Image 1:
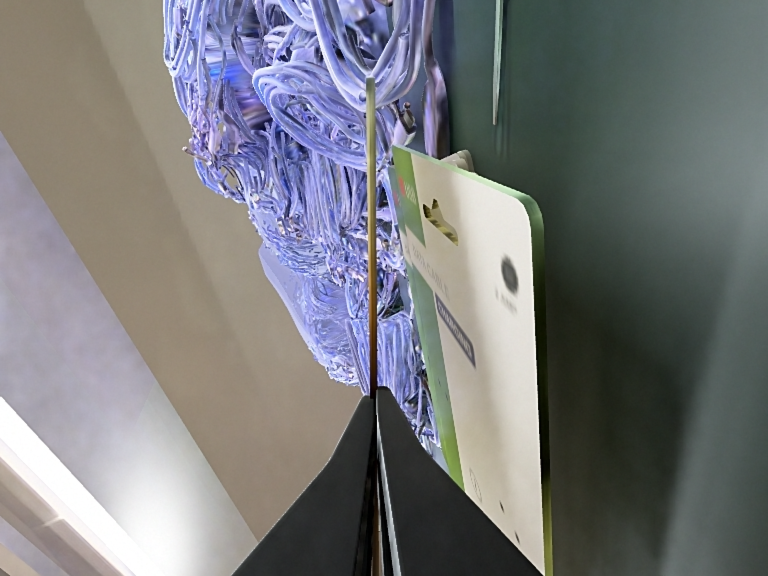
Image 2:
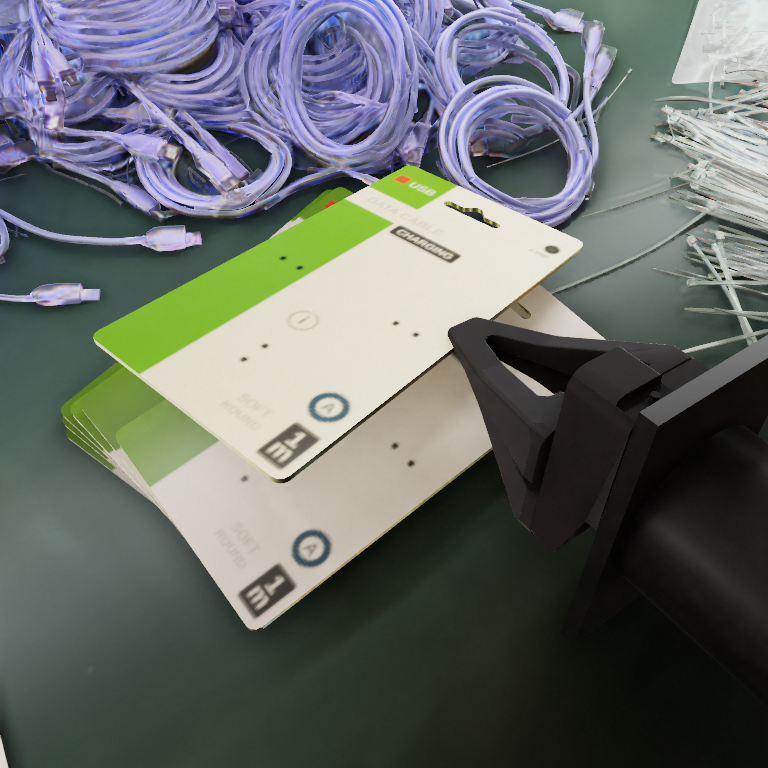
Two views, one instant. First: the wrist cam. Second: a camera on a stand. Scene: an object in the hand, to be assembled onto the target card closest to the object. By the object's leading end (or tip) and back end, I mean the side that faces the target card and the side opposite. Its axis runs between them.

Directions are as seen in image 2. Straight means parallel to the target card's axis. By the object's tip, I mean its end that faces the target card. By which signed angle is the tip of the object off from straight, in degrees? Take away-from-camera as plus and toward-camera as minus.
-13°
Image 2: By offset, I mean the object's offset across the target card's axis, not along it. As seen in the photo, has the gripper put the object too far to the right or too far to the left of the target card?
It has put it too far to the left.
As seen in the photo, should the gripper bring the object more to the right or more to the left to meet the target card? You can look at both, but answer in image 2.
It should bring it more to the right.
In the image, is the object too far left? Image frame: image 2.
Yes
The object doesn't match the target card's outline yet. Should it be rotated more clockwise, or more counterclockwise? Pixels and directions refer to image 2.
It should be rotated more clockwise.
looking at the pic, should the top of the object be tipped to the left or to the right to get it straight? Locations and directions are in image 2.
left
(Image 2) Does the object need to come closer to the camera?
Yes.
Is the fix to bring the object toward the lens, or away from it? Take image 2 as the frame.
Toward the lens, 31.4 mm.
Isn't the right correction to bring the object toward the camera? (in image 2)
Yes
